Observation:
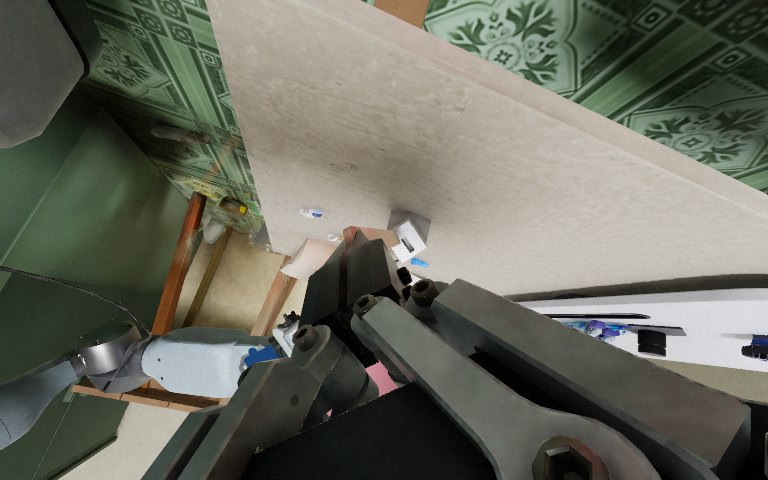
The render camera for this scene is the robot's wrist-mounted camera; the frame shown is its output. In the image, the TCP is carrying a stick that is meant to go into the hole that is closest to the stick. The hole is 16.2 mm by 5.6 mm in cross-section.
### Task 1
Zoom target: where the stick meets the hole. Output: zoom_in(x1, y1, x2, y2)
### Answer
zoom_in(360, 190, 460, 290)
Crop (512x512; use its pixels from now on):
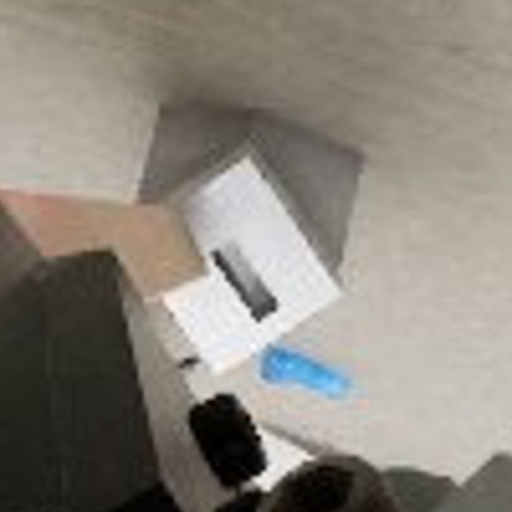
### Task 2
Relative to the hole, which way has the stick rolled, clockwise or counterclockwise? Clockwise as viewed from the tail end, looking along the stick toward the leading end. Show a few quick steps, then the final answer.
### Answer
Across its leading end, its midline runs from (176, 222) to (198, 267)
Matched to the hole, that would run from (173, 223) to (201, 265)
So it's rolled about 7° clockwise
Answer: clockwise
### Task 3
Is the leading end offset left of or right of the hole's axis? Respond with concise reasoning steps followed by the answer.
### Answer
Leading end at (187, 244), hole at (245, 281)
Gap along the axis ≈ 2.0 mm
Pushed straight in, it lands at (188, 242)
Its miss has a component of 57.6 px left
Scale that way ≈ 5.33 px/mm
Offset = 57.6 / 5.33 = 10.8 mm
Answer: left
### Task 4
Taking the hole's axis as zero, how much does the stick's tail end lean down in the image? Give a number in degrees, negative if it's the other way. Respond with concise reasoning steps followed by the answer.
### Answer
Leading end at (187, 244)
50 mm back along its center line: (157, 249)
If it were straight, that would be at (170, 303)
The difference has a component of 53.1 px up in the image
At about 6.29 px/mm, that's 53.1 / 6.29 = 8.4 mm
Its tail end leans asin(8.4 / 50) = 10° that way, so its leading end points down in the image
Answer: -10
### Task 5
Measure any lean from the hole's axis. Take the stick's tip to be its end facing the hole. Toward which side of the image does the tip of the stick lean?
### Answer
Right
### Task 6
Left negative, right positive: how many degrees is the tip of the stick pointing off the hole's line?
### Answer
2°
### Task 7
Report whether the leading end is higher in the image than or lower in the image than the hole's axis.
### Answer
higher
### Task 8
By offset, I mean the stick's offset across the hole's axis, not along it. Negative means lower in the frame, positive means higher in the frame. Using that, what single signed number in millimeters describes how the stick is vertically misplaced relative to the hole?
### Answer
+7.2 mm
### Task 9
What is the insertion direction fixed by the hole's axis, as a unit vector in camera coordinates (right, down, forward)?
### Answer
[0.09, -0.19, 0.98]
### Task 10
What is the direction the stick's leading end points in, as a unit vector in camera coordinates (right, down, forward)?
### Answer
[0.13, -0.02, 0.99]
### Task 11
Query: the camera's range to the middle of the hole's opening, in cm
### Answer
30.1 cm
